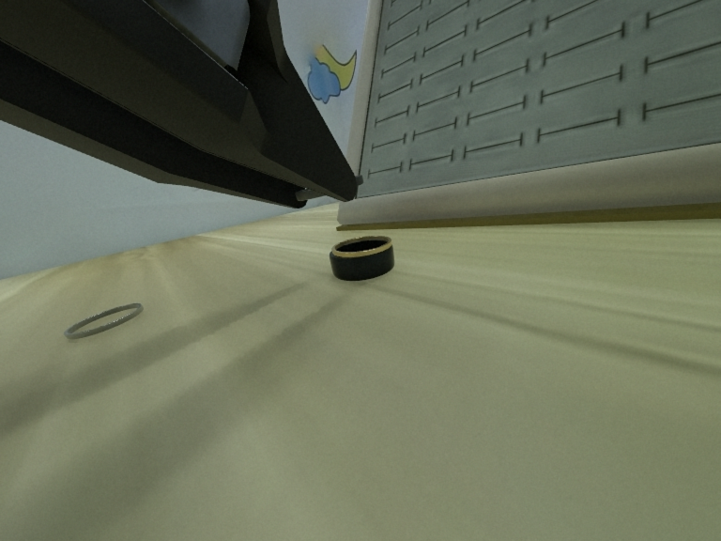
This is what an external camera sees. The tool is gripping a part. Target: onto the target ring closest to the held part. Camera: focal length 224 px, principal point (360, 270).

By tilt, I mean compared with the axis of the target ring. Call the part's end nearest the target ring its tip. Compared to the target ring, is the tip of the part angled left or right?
Right.
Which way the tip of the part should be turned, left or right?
It should be turned to the left.
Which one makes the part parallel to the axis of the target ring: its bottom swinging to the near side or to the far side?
near side
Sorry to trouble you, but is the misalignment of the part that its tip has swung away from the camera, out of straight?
Yes
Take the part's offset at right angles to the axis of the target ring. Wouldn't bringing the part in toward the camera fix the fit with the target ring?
No
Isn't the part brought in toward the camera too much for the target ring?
Yes
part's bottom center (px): (330, 191)
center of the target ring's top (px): (361, 242)
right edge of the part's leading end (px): (363, 182)
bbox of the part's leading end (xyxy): [297, 182, 363, 201]
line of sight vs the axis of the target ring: 76.1 degrees
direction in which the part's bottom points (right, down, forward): [0.24, 0.88, 0.41]
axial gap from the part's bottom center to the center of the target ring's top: 18.5 mm
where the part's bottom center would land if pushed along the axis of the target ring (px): (342, 249)
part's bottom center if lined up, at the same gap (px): (351, 187)
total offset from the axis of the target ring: 7.7 mm
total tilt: 5.7 degrees
